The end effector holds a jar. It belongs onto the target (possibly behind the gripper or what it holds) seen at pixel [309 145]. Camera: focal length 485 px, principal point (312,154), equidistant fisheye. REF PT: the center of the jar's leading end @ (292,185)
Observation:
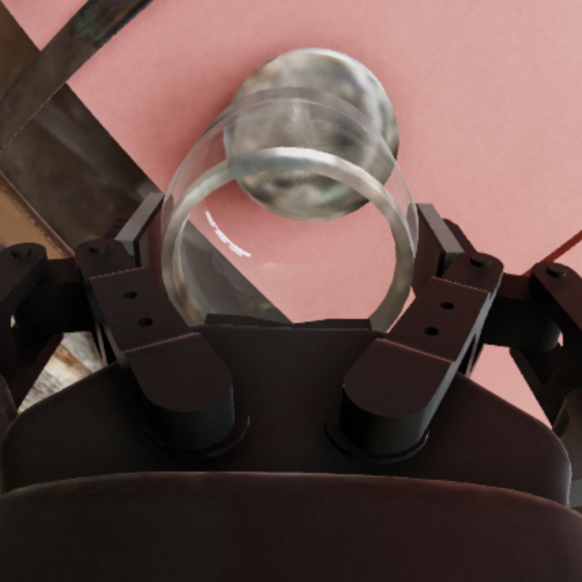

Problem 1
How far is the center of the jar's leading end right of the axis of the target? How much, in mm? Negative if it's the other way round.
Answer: -3.0
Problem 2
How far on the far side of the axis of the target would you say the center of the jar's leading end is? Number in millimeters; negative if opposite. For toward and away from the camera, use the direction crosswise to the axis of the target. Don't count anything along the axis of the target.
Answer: +13.4
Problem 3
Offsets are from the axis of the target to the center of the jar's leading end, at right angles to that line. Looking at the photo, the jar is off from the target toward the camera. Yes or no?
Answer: No
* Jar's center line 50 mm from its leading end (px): (288,253)
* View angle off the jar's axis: 22.0 degrees
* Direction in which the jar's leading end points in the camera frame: [-0.01, -0.31, 0.95]
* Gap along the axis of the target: 10.2 mm
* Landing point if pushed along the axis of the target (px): (294,175)
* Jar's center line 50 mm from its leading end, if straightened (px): (276,254)
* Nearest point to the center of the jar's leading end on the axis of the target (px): (307,154)
